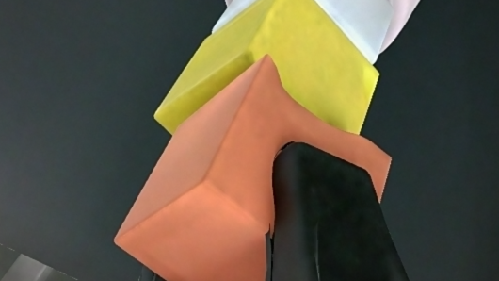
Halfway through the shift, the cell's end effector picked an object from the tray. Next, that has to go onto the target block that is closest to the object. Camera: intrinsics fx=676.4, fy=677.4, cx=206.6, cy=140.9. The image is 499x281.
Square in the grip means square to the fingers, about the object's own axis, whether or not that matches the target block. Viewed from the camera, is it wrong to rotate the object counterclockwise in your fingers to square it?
Yes
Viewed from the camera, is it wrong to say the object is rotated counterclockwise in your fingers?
No
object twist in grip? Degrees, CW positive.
-5°
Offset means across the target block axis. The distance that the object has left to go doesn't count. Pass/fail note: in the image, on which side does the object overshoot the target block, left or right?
Right
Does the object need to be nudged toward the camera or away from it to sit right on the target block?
Away from it
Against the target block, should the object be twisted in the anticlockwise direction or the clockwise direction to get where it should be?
clockwise
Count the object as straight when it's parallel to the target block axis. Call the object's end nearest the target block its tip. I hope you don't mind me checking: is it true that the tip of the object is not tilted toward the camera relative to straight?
No
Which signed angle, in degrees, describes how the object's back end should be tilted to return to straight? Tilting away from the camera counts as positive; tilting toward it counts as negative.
-2°
